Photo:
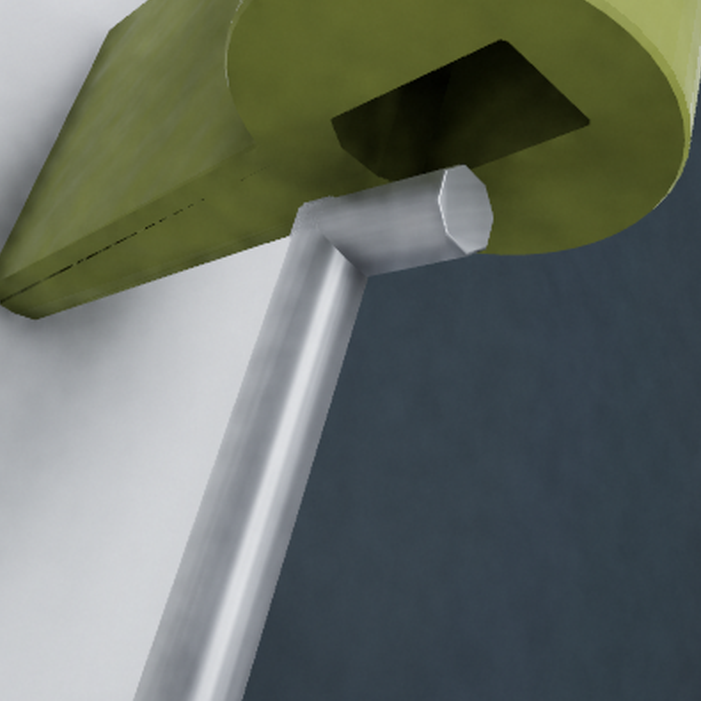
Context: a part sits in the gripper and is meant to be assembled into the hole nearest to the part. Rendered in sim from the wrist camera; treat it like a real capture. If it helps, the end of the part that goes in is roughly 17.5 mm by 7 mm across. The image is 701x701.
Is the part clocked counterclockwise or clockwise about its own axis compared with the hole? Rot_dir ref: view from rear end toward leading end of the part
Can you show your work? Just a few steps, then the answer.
Across its leading end, its midline runs from (369, 172) to (416, 216)
Matched to the hole, that would run from (366, 173) to (419, 215)
So it's rolled about 7° clockwise
Final answer: clockwise
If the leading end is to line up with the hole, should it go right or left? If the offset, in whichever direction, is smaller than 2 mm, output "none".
right
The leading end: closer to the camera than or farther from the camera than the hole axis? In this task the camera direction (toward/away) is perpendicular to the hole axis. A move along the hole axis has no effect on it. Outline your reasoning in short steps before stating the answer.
Leading end at (393, 194), hole at (447, 124)
Gap along the axis ≈ 4.3 mm
Pushed straight in, it lands at (405, 154)
Its miss has a component of 39.8 px farther from the camera
Scale that way ≈ 7.14 px/mm
Offset = 39.8 / 7.14 = 5.6 mm
Final answer: farther
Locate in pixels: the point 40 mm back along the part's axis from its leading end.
(252, 669)
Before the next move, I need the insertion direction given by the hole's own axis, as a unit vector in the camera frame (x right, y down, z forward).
[0.26, -0.83, 0.49]
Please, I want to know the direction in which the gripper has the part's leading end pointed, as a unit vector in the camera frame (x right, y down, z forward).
[0.26, -0.83, 0.49]
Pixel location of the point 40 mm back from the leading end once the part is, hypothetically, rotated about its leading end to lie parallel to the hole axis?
(251, 668)
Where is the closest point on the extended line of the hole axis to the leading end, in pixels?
(435, 166)
